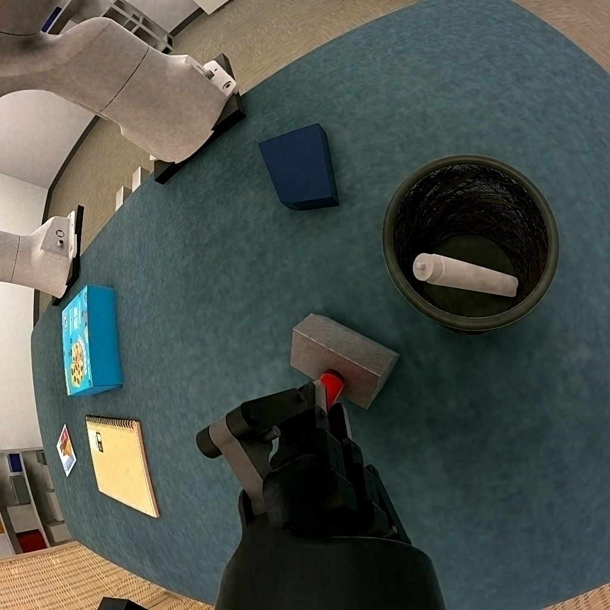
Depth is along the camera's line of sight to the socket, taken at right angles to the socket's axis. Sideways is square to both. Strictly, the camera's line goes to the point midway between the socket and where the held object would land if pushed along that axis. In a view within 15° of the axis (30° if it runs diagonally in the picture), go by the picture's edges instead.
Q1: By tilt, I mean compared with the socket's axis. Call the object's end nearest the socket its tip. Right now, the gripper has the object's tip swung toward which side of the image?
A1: Left
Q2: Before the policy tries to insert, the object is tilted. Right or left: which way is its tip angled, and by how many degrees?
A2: Left, 6 degrees
